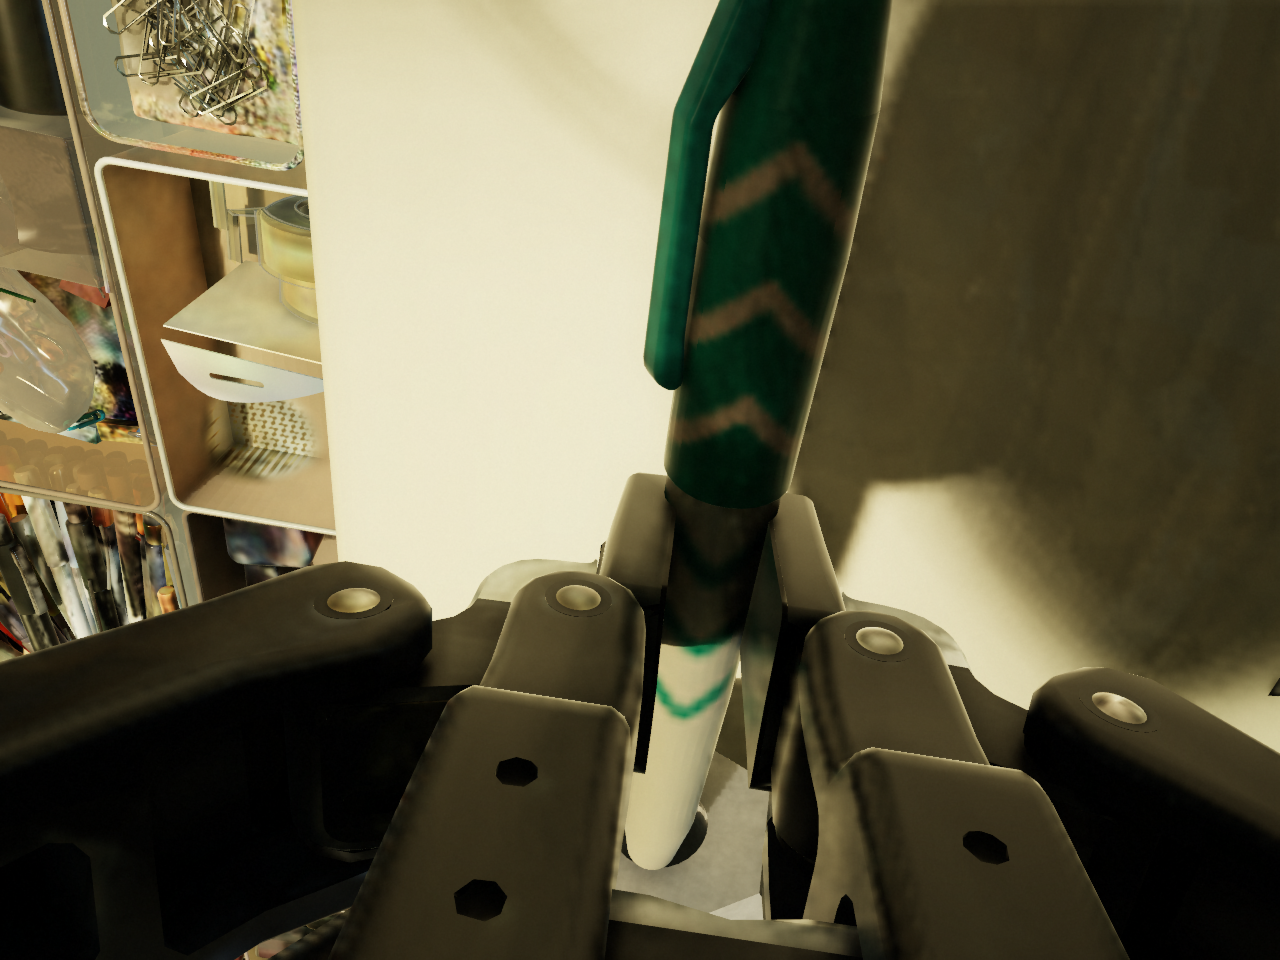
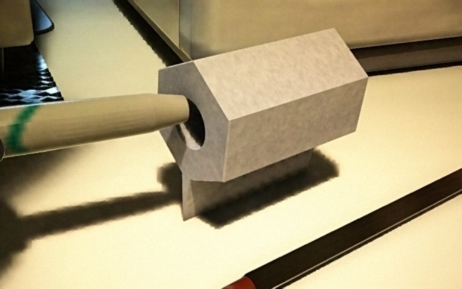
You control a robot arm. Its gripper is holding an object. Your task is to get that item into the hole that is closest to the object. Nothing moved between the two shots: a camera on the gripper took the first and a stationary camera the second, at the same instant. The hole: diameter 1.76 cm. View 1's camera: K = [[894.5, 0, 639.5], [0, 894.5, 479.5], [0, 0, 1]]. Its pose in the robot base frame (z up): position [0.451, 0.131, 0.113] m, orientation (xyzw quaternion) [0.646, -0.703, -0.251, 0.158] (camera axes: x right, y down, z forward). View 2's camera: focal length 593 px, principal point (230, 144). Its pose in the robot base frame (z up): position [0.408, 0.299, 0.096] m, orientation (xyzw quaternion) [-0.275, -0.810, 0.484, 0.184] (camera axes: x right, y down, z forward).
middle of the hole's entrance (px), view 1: (660, 824)
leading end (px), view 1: (650, 848)
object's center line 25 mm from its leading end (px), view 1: (668, 762)
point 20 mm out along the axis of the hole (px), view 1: (648, 752)
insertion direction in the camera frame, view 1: [0.12, 0.83, 0.55]
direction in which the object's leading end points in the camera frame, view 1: [-0.10, 0.80, 0.59]
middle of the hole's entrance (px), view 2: (189, 124)
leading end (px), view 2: (184, 108)
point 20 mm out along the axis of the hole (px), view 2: (136, 140)
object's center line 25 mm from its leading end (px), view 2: (107, 118)
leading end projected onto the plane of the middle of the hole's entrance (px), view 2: (190, 106)
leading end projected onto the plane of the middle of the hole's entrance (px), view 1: (652, 856)

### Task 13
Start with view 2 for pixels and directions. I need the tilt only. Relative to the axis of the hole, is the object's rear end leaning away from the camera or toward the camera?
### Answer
away

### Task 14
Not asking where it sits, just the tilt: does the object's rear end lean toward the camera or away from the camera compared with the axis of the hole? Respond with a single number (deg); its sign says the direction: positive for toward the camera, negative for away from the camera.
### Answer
-10

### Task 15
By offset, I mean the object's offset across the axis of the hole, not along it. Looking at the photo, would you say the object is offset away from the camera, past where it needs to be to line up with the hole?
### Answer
No

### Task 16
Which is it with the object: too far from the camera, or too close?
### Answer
Too close to the camera, 4.0 mm.
